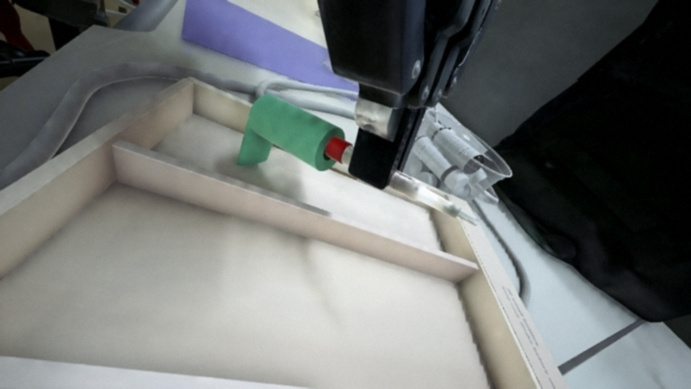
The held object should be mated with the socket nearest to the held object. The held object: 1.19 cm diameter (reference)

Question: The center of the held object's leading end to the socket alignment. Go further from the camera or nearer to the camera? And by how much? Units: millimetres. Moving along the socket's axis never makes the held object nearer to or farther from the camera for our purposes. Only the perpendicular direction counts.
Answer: further, 6.8 mm
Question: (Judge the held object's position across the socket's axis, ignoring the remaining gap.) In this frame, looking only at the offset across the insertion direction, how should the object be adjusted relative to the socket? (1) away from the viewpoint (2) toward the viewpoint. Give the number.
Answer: 1
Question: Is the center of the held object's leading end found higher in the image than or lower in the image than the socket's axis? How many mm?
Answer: higher, 2.4 mm
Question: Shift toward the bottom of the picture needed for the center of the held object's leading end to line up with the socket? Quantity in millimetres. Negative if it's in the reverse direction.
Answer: 2.4
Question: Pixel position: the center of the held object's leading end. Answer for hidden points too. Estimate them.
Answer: (330, 145)
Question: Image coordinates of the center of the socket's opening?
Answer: (330, 150)
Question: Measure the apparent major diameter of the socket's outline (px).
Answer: 23 px
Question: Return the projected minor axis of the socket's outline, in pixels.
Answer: 12 px
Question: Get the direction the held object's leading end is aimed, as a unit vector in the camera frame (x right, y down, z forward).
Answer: [-0.79, -0.48, 0.37]
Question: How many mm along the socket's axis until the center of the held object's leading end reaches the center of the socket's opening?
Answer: 2.4 mm
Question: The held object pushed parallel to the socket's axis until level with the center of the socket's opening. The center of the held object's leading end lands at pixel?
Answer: (327, 143)
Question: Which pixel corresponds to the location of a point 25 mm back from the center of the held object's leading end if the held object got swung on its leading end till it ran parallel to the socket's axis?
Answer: (367, 165)
